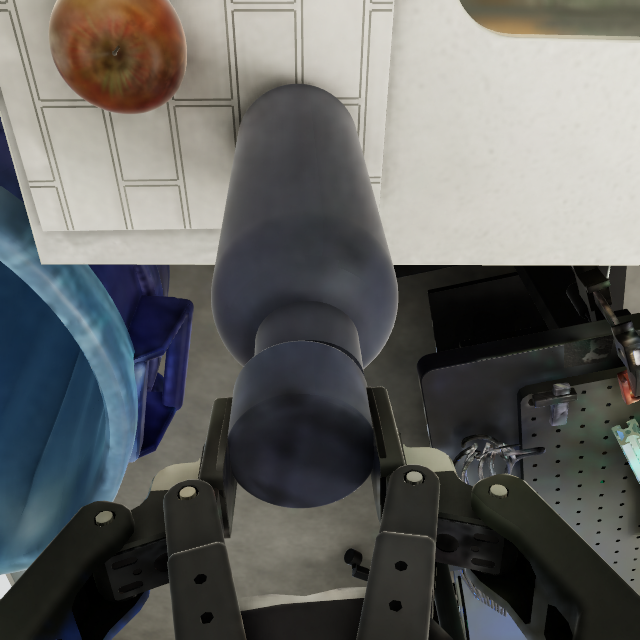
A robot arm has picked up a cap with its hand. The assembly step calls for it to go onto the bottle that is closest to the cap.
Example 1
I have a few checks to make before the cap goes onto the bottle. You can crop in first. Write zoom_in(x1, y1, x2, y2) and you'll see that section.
zoom_in(170, 290, 430, 550)
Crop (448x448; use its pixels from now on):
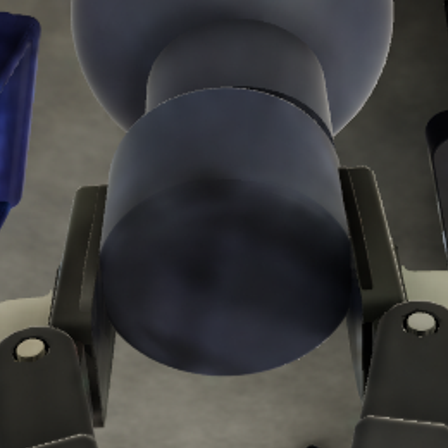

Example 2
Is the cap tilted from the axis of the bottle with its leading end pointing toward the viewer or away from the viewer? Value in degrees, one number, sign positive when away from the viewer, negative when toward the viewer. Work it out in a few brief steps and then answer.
If it were straight, the cap would be seen about 44° from end-on
It's seen about 37° from end-on
Its back end leans 44 - 37 = 7° toward the viewer, so its leading end points away from the viewer
Answer: 7

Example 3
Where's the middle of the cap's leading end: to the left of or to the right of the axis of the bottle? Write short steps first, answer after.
Leading end at [225, 182], bottle at [239, 162]
Gap along the axis ≈ 6.2 mm
Pushed straight on, it lands at [224, 159]
Its miss has a component of 14.7 px to the left
Scale that way ≈ 5.32 px/mm
Offset = 14.7 / 5.32 = 2.8 mm
Answer: Left

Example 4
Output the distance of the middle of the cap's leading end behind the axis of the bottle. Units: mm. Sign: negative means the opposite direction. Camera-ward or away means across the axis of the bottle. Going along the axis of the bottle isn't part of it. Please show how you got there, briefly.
Leading end at [225, 182], bottle at [239, 162]
Gap along the axis ≈ 6.2 mm
Pushed straight on, it lands at [224, 159]
Its miss has a component of 3.4 px toward the viewer
Scale that way ≈ 3.94 px/mm
Offset = 3.4 / 3.94 = 0.9 mm
Answer: -0.9
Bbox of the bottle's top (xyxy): [142, 86, 335, 229]
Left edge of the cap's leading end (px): [109, 186]
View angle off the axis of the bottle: 43°
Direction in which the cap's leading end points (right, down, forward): [-0.04, -0.50, 0.86]
